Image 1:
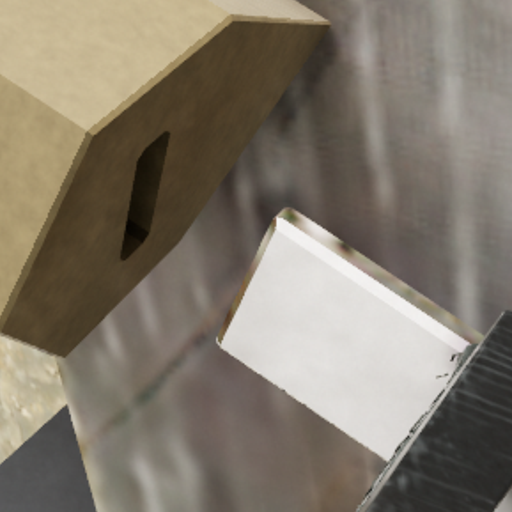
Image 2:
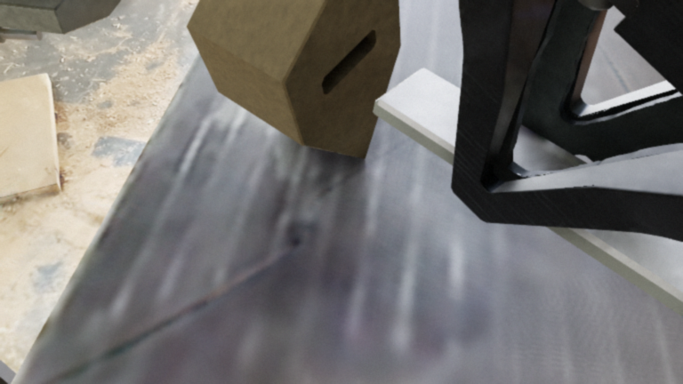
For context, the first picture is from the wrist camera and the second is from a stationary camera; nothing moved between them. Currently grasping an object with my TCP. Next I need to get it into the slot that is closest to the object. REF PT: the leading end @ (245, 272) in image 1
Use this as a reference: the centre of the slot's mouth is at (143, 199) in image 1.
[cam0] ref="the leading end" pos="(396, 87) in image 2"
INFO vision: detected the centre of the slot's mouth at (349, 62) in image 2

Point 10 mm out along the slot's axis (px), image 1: (211, 244)
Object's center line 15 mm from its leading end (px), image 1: (351, 342)
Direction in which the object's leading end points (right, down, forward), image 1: [-0.83, -0.55, 0.06]
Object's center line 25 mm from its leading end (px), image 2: (479, 143)
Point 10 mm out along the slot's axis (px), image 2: (380, 78)
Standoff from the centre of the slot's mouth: 15.2 mm
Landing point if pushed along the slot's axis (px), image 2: (348, 62)
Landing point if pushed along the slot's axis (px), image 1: (141, 203)
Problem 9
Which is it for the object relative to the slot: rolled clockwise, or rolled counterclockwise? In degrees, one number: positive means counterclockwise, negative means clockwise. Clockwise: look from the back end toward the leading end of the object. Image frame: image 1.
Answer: -18
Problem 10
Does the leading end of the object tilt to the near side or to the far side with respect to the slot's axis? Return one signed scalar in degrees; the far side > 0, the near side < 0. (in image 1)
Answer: -5
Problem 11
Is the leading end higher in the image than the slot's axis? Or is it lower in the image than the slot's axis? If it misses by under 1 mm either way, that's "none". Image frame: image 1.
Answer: none
